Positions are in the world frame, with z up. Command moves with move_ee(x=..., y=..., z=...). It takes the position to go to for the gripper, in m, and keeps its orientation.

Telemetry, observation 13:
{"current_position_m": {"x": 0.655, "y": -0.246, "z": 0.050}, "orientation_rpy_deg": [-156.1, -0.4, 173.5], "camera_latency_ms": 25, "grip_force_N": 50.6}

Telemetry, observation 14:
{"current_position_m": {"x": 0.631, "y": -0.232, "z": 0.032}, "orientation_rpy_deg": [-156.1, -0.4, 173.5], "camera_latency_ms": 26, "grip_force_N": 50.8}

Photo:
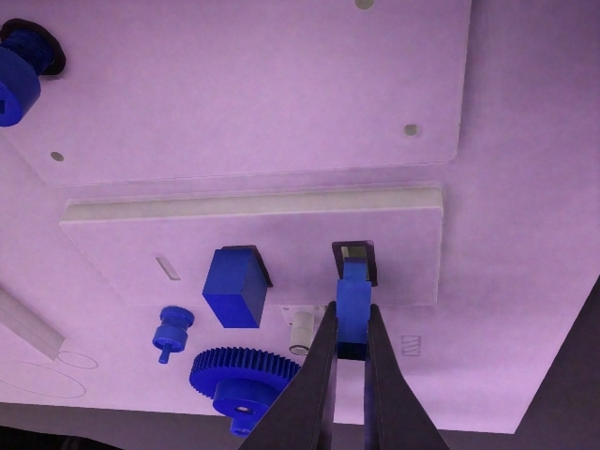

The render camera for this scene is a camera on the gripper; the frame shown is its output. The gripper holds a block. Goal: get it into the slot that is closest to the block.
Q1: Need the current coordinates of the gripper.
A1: {"x": 0.631, "y": -0.232, "z": 0.032}
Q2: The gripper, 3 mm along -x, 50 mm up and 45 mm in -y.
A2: move_ee(x=0.628, y=-0.277, z=0.082)
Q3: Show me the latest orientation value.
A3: [-156.1, -0.4, 173.5]
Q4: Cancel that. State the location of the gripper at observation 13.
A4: {"x": 0.655, "y": -0.246, "z": 0.050}
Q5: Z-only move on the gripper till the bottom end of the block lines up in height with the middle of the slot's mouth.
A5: move_ee(x=0.631, y=-0.232, z=0.030)
